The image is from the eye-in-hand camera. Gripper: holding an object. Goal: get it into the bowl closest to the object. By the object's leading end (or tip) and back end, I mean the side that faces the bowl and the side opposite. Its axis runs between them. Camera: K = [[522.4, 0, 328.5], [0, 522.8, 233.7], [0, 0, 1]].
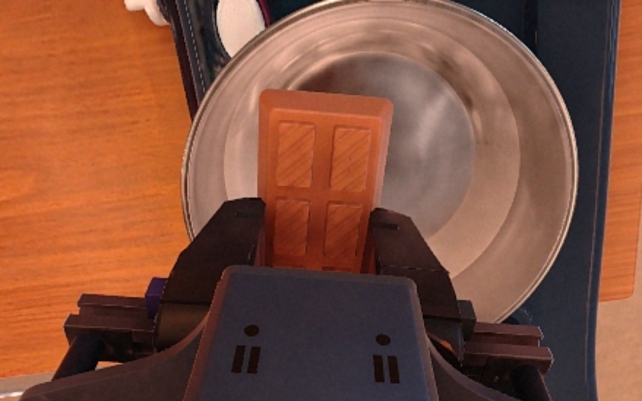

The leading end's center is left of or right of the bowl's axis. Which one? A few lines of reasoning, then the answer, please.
Leading end at [317, 210], bowl at [378, 205]
Gap along the axis ≈ 5.5 mm
Pushed straight in, it lands at [318, 203]
Its miss has a component of 59.5 px left
Scale that way ≈ 3.34 px/mm
Offset = 59.5 / 3.34 = 17.8 mm
So: Left

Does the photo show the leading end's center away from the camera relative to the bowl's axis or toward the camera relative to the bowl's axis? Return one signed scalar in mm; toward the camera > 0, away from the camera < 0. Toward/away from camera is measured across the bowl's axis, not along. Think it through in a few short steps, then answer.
Leading end at [317, 210], bowl at [378, 205]
Gap along the axis ≈ 5.5 mm
Pushed straight in, it lands at [318, 203]
Its miss has a component of 7.3 px toward the camera
Scale that way ≈ 3.13 px/mm
Offset = 7.3 / 3.13 = 2.3 mm
So: 2.3

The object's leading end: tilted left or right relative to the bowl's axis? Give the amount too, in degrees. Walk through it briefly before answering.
Leading end at [317, 210]
10 mm back along its center line: [316, 226]
If it were straight, that would be at [316, 223]
The difference has a component of 0.3 px left
At about 3.66 px/mm, that's 0.3 / 3.66 = 0.1 mm
Its back end leans asin(0.1 / 10) = 1° that way, so its leading end points right
So: Right, 1°

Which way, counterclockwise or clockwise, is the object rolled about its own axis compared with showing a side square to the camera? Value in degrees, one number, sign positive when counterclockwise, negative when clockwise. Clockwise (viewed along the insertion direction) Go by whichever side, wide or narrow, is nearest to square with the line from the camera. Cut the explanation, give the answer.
-1

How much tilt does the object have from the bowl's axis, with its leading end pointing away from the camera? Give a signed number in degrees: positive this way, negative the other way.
-5

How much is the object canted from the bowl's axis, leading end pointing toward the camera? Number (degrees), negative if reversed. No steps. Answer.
5

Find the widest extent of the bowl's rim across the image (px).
383 px

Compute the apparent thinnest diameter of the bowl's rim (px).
353 px

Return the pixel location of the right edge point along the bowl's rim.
[569, 189]

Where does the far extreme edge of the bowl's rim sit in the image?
[387, 359]

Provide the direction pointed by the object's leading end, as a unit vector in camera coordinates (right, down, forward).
[0.01, -0.48, 0.88]

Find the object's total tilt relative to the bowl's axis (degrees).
5°

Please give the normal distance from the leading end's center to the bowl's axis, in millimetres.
18.0 mm
